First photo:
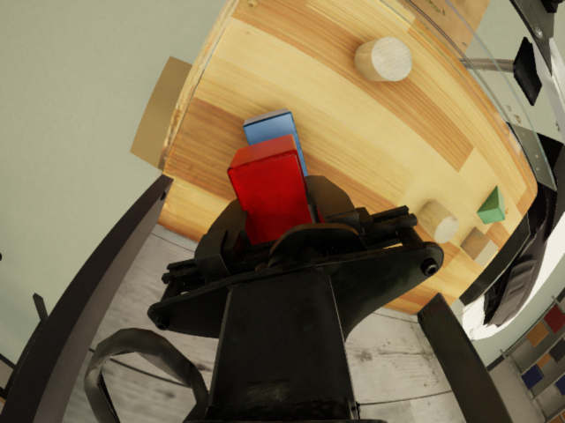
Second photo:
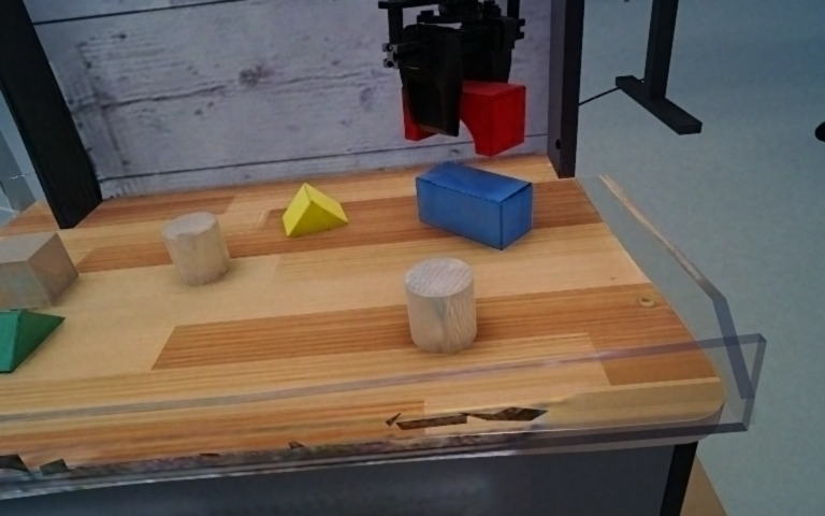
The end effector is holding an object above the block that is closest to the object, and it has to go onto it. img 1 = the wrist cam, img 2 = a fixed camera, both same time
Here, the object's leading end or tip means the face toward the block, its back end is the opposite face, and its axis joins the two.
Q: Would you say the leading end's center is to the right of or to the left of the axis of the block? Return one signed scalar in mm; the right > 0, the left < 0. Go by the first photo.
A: -3

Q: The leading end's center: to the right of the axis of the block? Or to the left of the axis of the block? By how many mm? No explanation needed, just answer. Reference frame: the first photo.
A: Left, 3 mm

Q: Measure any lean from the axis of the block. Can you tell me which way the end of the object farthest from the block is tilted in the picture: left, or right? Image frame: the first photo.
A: Left

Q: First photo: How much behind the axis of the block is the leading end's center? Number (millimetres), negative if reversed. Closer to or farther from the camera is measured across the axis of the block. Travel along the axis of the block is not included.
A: 9

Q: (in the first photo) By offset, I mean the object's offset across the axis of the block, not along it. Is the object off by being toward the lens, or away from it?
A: Away from the lens, 9 mm.

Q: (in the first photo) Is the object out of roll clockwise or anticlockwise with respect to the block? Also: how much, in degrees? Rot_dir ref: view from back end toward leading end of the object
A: 0 deg
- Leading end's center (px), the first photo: (280, 194)
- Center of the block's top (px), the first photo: (281, 166)
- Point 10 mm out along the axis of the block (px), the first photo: (282, 172)
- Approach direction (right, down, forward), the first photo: [-0.08, -0.47, 0.88]
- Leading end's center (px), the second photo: (462, 140)
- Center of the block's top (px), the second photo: (471, 179)
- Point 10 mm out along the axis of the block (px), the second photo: (470, 162)
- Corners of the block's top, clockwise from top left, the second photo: (413, 177), (447, 160), (534, 182), (501, 203)
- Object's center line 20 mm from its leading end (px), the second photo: (461, 103)
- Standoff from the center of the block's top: 19 mm
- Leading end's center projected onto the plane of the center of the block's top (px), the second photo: (464, 173)
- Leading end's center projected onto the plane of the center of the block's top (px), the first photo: (278, 180)

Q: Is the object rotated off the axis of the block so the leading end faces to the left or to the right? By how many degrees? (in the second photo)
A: Left, 2 deg
